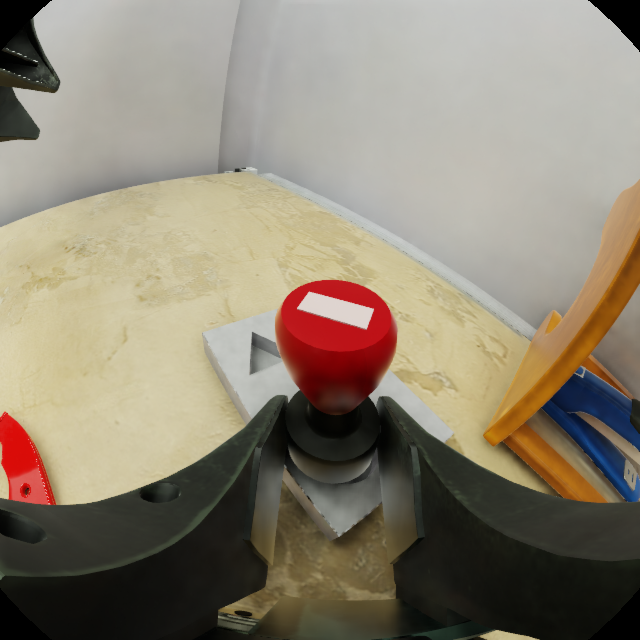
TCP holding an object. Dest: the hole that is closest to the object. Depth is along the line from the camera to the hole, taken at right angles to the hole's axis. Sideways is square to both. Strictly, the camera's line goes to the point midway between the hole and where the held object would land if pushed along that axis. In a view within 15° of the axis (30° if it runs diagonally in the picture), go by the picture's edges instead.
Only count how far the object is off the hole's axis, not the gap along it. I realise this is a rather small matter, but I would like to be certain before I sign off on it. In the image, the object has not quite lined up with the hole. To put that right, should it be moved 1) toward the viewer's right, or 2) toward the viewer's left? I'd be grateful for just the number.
1
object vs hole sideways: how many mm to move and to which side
3.6 mm, right
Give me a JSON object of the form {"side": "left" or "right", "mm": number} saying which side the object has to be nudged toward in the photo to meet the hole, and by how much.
{"side": "right", "mm": 3.6}
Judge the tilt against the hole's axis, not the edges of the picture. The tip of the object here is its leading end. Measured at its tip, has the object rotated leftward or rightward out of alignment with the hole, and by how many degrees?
Rightward, 11°
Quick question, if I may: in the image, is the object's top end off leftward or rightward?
It is off 11° leftward.
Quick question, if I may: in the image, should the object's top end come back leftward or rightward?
It should come back 11° rightward.
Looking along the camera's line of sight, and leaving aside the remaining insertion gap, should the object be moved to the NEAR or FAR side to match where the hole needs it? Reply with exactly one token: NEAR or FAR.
FAR
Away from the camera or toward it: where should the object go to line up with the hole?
Away from it
